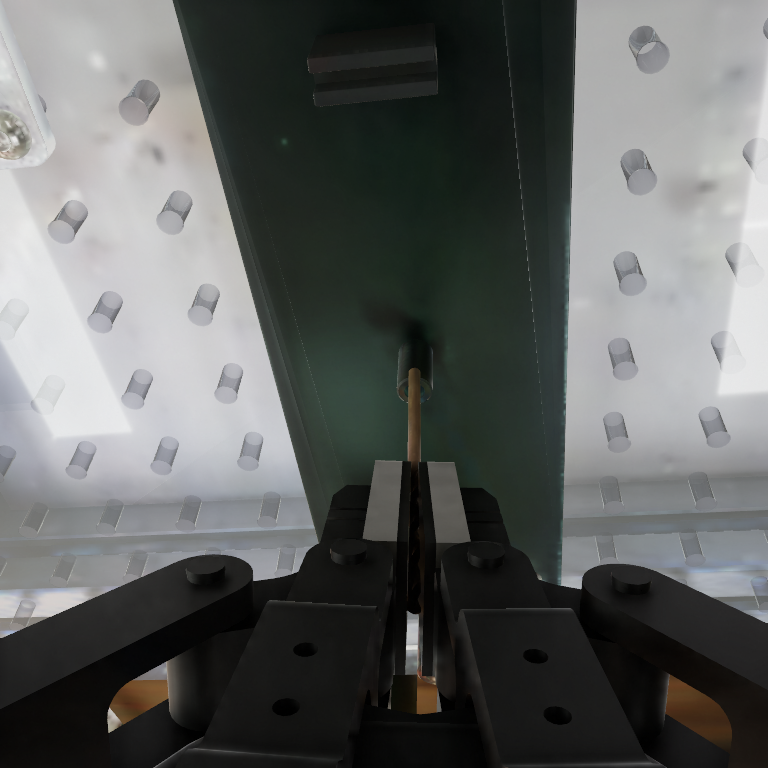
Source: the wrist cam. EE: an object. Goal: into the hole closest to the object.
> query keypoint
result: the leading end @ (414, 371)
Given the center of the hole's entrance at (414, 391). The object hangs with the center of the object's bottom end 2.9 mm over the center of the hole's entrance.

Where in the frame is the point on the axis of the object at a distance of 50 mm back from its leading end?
(413, 562)
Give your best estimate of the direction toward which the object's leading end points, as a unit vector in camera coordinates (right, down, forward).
[0.03, -0.65, 0.76]
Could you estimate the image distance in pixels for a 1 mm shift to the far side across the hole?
3.4
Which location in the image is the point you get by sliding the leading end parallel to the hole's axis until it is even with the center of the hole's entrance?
(414, 363)
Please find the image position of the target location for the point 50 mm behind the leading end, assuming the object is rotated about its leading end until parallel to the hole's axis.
(408, 562)
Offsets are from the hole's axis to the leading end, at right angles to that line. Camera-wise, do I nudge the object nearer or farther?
farther
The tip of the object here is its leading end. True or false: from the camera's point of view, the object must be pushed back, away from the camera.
True
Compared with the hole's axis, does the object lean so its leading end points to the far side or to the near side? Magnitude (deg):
near side, 0.1°
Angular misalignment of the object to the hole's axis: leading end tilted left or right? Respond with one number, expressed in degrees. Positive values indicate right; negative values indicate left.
-1.1
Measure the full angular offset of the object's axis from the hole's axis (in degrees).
1.1°
